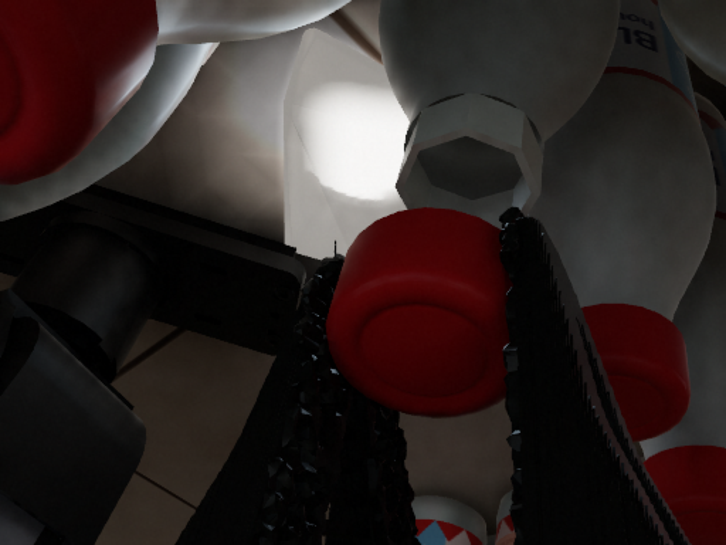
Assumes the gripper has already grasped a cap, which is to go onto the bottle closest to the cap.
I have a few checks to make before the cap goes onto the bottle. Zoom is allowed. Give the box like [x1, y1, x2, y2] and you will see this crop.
[260, 0, 680, 420]
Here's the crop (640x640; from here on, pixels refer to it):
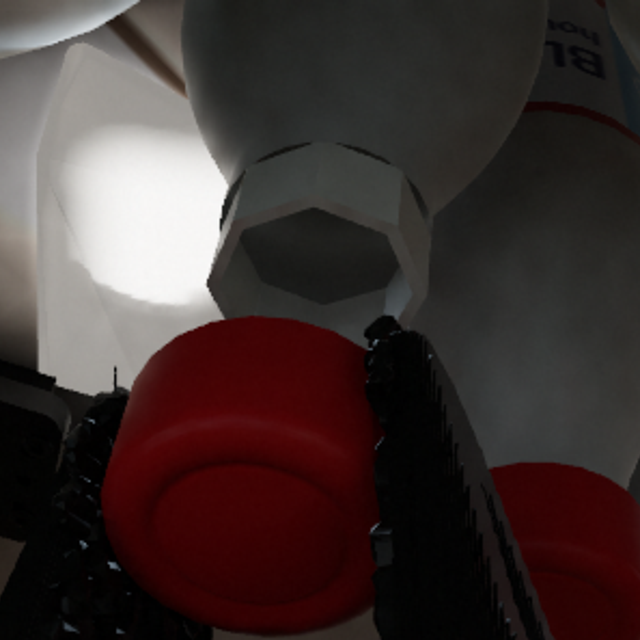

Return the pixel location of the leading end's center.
(269, 437)

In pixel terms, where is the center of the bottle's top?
(313, 289)

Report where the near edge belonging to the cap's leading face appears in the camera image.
(290, 318)

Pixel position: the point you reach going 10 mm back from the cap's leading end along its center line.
(256, 507)

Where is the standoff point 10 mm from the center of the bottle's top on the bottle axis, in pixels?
(303, 348)

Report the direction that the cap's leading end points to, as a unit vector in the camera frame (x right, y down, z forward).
[0.20, -0.63, 0.75]

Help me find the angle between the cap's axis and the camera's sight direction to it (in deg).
41°

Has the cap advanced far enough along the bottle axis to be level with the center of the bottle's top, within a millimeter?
no

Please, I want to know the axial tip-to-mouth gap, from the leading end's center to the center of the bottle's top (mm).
19.7 mm

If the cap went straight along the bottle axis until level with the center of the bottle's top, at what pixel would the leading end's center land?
(292, 316)

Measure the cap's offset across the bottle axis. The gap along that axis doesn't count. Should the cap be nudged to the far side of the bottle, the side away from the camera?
No

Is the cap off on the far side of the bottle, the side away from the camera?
Yes

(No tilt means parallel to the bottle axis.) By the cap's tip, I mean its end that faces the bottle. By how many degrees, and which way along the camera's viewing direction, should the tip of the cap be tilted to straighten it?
4° toward the camera

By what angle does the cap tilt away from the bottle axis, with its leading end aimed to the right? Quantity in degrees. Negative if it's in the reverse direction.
0

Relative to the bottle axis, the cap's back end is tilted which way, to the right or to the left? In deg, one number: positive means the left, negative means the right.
0
